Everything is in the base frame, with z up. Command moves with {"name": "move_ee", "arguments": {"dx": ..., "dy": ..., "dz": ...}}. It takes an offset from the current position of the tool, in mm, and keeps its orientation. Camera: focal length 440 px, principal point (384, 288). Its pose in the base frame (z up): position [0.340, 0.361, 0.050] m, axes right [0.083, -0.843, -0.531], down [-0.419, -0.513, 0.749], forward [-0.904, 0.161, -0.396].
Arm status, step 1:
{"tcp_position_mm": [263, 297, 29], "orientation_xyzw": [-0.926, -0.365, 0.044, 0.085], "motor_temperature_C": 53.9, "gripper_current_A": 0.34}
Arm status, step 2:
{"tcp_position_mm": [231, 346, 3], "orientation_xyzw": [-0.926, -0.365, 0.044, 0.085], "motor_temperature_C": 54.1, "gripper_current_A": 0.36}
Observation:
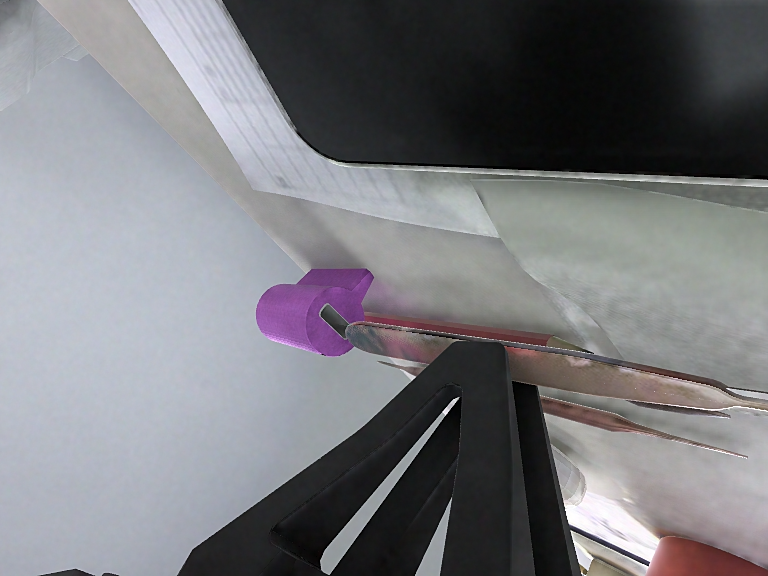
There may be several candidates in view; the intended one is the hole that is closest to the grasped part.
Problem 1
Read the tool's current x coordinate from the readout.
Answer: 231
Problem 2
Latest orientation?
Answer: [-0.926, -0.365, 0.044, 0.085]
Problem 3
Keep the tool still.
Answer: {"name": "move_ee", "arguments": {"dx": 0, "dy": 0, "dz": 0}}
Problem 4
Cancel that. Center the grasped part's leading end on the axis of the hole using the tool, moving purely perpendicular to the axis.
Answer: {"name": "move_ee", "arguments": {"dx": 3, "dy": 4, "dz": -1}}
